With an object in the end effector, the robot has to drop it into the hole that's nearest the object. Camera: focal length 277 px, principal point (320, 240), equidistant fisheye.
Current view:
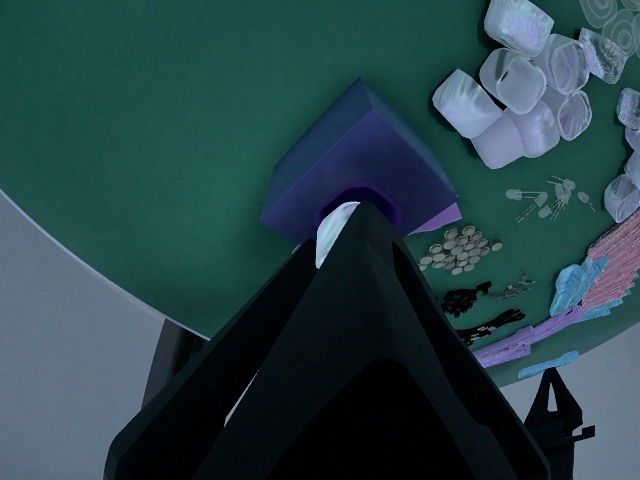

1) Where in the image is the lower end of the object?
(351, 222)

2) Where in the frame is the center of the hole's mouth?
(358, 219)

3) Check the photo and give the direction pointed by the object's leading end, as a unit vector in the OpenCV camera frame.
[0.01, -0.73, 0.68]

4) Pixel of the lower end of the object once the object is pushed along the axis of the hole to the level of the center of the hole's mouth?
(351, 220)

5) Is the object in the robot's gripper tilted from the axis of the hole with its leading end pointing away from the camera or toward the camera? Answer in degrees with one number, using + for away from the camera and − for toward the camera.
0.1

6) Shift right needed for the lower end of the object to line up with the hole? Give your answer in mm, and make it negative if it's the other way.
2.2

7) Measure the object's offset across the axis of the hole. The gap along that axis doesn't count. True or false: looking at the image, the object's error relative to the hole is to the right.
False

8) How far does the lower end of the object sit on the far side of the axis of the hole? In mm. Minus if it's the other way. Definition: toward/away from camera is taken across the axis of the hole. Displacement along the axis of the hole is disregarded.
0.1

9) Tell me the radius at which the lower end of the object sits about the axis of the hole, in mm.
2.2 mm
